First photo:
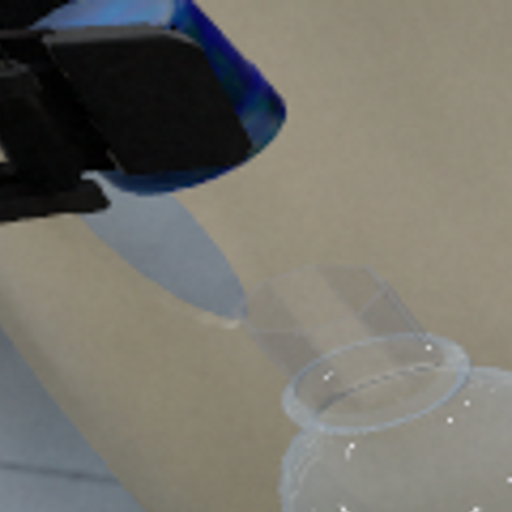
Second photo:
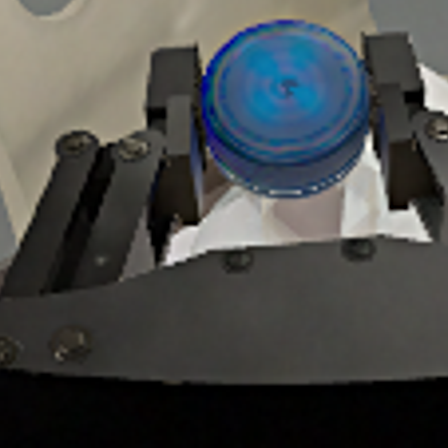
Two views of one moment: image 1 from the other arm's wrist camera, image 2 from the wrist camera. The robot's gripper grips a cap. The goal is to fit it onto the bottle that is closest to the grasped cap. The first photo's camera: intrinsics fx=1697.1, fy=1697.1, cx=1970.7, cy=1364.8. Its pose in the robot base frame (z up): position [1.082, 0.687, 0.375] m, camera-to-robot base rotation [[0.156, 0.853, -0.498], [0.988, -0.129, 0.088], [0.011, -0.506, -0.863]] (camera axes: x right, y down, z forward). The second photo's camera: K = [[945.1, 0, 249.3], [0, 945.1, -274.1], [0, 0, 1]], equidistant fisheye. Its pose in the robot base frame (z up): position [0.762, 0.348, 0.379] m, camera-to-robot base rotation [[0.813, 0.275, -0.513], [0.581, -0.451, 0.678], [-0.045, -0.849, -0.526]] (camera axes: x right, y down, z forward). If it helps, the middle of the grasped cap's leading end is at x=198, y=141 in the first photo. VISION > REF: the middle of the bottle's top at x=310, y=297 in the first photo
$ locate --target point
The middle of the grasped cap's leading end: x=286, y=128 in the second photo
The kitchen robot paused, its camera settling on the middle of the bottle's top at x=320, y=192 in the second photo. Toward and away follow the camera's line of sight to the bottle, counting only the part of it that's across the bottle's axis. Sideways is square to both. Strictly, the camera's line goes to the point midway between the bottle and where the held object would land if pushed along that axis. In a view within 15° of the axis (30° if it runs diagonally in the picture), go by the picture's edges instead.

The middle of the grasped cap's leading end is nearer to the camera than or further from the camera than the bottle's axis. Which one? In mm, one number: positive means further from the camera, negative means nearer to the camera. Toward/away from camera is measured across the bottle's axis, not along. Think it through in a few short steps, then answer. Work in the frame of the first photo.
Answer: The first photo: lower end at x=198, y=141, bottle at x=310, y=297
The second photo: lower end at x=286, y=128, bottle at x=320, y=192
Let g be the gap along the axis, d the offset away from the first photo's camera, and s the offset to the right in the first photo
s ≈ 1.5 mm
In the first photo it looks 23.9 mm out along the axis: 0.93 g + 0.36 d = 23.9
In the second photo it looks -6.7 mm across the axis (right is positive): -1.0 d - 0.04 s = -6.7
Solving: g = 23.1 mm, d = 6.6 mm
Answer: 6.6

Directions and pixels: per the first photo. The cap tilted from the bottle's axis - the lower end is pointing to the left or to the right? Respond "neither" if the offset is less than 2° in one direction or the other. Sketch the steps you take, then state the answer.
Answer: Lower end at x=198, y=141
10 mm back along its center line: x=138, y=78
If it were straight, that would be at x=146, y=75
The difference has a component of 8.7 px to the left
At about 6.78 px/mm, that's 8.7 / 6.78 = 1.3 mm
Its back end leans asin(1.3 / 10) = 7° that way, so its lower end points to the right
Answer: Right

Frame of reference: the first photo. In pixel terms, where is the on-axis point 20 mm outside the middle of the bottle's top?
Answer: x=216, y=178

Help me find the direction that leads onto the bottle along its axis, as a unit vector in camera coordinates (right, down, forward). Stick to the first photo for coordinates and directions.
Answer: [-0.01, 0.51, 0.86]

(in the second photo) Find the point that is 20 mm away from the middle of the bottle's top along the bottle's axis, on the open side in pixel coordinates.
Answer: x=321, y=142

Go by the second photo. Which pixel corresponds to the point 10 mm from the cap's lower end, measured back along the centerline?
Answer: x=285, y=104

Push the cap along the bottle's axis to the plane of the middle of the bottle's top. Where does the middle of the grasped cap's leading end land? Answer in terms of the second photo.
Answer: x=288, y=186

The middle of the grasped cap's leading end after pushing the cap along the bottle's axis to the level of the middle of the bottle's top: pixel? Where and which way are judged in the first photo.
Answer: x=308, y=280

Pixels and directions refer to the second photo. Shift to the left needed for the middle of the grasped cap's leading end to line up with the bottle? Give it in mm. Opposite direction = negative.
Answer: -6.6

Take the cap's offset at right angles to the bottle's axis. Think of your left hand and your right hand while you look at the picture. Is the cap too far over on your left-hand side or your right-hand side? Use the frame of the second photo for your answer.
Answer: It's too far over on the left-hand side.
